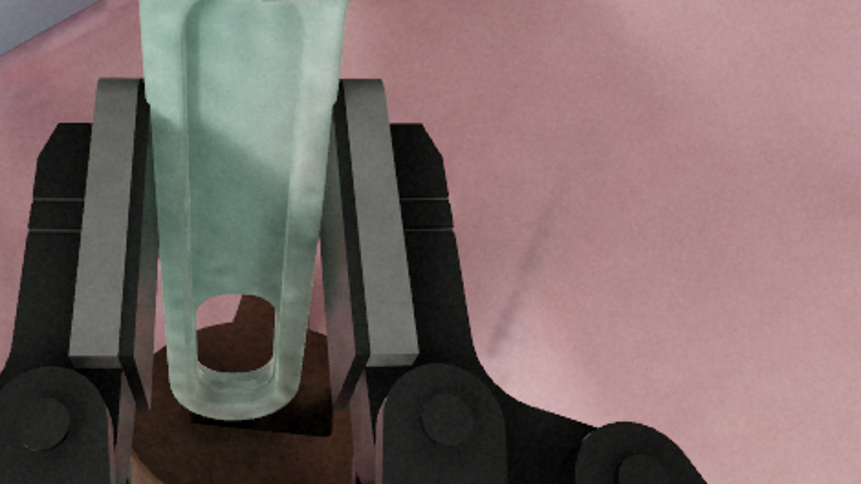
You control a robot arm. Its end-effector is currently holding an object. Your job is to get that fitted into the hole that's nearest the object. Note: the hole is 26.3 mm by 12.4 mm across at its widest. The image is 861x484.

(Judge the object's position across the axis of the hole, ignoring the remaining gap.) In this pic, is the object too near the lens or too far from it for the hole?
Too near
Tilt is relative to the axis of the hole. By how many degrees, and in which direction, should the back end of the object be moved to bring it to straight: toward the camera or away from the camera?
10°, away from the camera
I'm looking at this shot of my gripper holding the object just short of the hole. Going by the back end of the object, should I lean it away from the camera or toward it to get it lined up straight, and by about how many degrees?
Away from the camera, 10°
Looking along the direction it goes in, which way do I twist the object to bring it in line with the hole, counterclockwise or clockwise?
Twist it 8° clockwise.
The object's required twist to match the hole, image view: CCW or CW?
CW
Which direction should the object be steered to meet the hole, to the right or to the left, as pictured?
It should be steered to the right.
